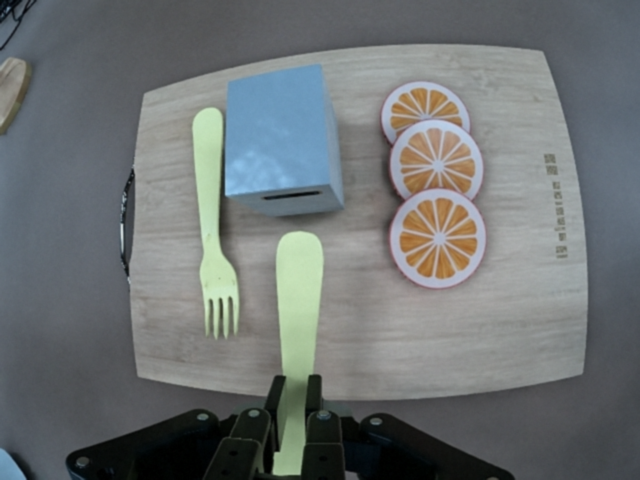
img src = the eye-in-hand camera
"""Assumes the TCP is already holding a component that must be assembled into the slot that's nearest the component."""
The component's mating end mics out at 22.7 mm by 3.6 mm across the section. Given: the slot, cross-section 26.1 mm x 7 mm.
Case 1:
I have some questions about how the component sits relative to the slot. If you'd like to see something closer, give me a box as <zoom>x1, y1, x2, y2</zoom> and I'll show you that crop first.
<zoom>210, 140, 460, 390</zoom>
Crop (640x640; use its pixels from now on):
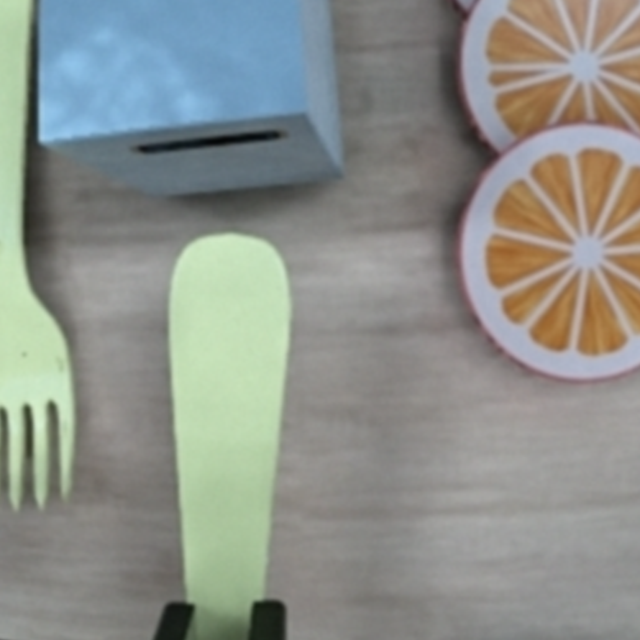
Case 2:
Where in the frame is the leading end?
(229, 232)
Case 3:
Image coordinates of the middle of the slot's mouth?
(208, 142)
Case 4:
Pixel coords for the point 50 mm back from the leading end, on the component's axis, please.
(232, 499)
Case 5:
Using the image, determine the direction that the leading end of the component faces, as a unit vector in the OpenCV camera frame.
[-0.01, -1.00, 0.09]
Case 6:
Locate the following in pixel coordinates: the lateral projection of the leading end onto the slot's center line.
(212, 227)
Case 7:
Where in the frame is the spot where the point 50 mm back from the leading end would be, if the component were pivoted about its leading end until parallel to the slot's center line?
(246, 499)
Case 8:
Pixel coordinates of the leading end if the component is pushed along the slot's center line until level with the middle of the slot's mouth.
(224, 152)
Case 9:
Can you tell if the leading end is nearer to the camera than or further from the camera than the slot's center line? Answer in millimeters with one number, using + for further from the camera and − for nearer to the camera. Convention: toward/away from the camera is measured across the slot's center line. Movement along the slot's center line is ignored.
8.7
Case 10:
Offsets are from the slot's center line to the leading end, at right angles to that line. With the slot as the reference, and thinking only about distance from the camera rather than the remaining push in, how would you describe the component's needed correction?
Closer to the camera
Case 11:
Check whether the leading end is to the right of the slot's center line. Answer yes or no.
Yes
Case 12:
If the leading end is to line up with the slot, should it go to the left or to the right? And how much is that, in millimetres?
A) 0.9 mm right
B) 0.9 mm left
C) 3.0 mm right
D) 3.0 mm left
D
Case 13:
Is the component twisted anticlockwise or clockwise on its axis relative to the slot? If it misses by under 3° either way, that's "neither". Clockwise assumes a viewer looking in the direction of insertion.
Clockwise
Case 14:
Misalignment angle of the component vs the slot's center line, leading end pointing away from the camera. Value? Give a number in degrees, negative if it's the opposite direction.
-1
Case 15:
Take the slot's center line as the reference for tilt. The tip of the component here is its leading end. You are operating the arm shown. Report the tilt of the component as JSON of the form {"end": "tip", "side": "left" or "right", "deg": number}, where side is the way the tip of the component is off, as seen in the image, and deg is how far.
{"end": "tip", "side": "right", "deg": 3}
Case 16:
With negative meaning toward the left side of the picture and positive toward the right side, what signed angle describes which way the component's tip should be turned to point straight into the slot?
-3°
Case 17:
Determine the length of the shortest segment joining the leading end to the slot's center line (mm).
9.2 mm
